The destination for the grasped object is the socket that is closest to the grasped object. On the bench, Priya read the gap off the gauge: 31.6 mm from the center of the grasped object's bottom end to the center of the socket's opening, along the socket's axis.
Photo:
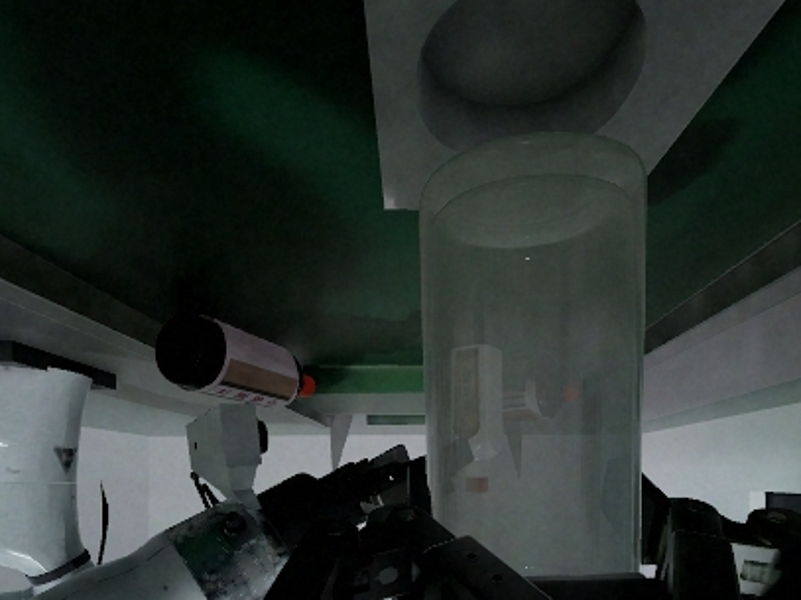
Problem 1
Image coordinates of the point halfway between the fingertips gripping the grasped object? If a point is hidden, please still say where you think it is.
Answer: (512, 477)
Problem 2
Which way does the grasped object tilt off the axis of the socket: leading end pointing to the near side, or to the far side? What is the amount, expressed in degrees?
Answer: 7° to the near side
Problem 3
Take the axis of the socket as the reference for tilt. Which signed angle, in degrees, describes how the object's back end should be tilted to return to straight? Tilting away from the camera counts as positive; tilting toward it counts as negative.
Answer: -7°
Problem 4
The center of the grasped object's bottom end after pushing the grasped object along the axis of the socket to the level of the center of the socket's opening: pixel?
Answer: (525, 88)
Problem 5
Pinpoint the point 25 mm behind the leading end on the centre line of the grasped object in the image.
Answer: (526, 276)
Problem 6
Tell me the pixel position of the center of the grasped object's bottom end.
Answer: (525, 191)
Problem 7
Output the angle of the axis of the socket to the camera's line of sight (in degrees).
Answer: 51
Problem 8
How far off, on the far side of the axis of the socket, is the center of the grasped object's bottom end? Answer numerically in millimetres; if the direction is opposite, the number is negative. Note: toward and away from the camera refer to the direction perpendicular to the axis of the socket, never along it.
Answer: 1
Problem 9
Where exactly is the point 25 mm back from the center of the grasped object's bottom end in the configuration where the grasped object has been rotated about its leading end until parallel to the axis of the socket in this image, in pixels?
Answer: (526, 273)
